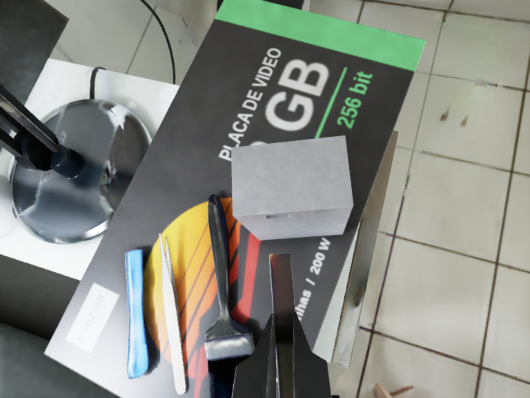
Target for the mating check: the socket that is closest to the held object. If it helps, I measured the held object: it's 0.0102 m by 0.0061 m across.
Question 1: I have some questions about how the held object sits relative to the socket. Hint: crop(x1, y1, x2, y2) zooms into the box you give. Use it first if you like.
crop(190, 200, 360, 370)
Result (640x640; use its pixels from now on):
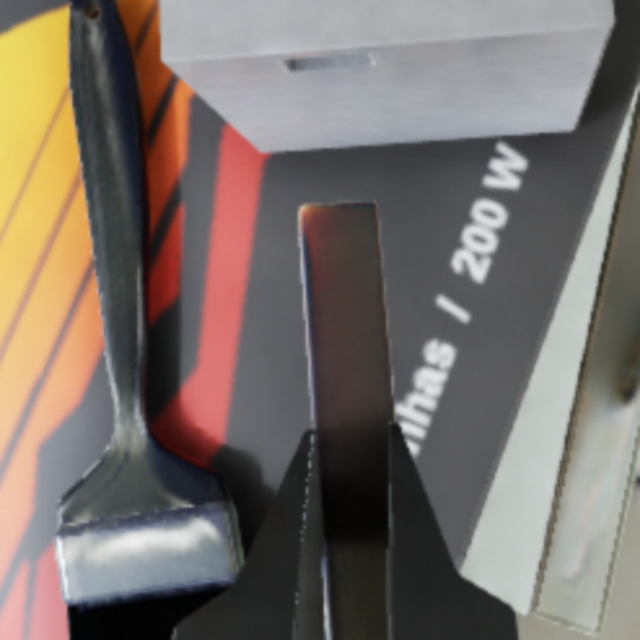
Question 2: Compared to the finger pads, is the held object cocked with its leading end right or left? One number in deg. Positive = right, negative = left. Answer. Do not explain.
0
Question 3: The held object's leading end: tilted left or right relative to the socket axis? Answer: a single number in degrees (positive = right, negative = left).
-1
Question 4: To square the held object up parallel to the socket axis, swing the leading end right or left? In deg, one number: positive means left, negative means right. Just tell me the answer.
-1
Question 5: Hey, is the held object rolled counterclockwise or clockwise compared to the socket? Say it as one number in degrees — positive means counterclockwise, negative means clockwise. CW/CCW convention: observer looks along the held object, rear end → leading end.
-9
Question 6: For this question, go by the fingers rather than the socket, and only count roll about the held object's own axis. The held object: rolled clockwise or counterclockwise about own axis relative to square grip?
clockwise
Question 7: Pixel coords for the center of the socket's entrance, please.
[329, 62]
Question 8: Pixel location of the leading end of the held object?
[336, 204]
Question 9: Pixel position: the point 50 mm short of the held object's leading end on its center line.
[369, 624]
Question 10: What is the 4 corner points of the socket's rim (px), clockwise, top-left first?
[281, 59], [371, 52], [376, 65], [290, 72]
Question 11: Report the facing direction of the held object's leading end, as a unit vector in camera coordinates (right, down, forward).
[-0.07, -0.96, 0.28]
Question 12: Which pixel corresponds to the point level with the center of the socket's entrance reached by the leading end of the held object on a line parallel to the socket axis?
[328, 63]
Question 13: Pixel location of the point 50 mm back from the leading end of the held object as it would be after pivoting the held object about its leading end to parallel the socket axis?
[360, 624]
